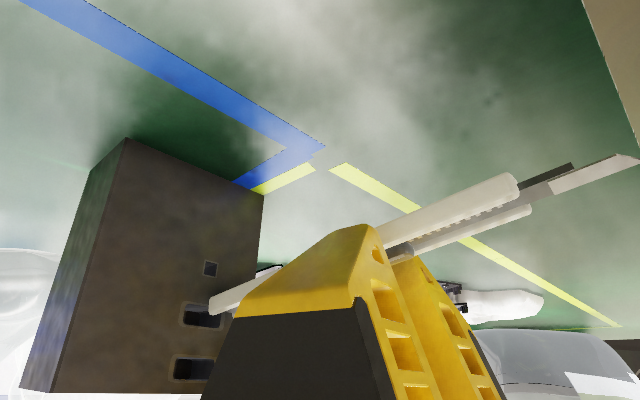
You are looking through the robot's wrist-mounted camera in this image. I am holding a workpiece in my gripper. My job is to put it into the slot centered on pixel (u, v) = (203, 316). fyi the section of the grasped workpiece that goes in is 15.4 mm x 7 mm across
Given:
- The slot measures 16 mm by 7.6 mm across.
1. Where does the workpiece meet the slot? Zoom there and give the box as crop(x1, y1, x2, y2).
crop(140, 250, 260, 370)
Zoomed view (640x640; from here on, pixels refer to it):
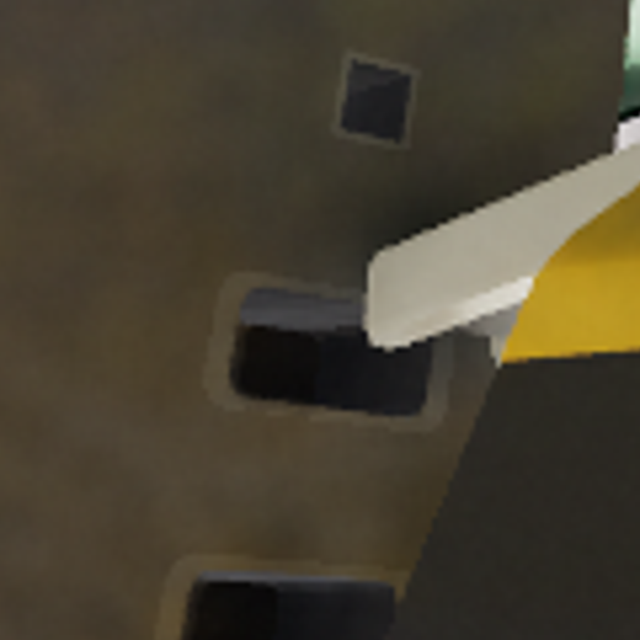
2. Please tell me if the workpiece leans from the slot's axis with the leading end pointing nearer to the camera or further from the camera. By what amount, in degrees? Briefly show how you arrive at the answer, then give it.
Leading end at (442, 317)
10 mm back along its center line: (531, 282)
If it were straight, that would be at (520, 304)
The difference has a component of 15.3 px further from the camera
At about 11.65 px/mm, that's 15.3 / 11.65 = 1.3 mm
Its back end leans asin(1.3 / 10) = 7° that way, so its leading end points nearer to the camera
Answer: Nearer, 7°
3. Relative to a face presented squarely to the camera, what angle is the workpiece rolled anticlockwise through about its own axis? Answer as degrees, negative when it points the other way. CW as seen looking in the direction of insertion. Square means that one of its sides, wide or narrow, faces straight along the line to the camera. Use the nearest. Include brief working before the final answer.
Across its leading end, its midline runs from (440, 364) to (444, 271)
Square to the camera, that would run from (457, 362) to (427, 272)
So it's rolled about 26° clockwise
Answer: -26
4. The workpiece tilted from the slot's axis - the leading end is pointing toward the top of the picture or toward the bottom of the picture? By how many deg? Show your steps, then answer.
Leading end at (442, 317)
10 mm back along its center line: (531, 282)
If it were straight, that would be at (520, 304)
The difference has a component of 20.2 px toward the top of the picture
At about 14.23 px/mm, that's 20.2 / 14.23 = 1.4 mm
Its back end leans asin(1.4 / 10) = 8° that way, so its leading end points toward the bottom of the picture
Answer: Down, 8°
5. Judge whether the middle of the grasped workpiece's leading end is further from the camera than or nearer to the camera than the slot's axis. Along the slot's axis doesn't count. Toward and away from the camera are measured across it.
Further
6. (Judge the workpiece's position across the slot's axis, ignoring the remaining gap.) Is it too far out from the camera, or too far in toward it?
Too far out from the camera, 7.8 mm.
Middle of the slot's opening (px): (336, 353)
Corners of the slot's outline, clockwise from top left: (245, 283), (438, 316), (423, 420), (224, 394)
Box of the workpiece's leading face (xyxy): [354, 252, 522, 379]
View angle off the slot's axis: 30°
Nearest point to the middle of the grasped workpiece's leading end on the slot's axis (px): (351, 351)
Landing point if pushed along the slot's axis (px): (427, 319)
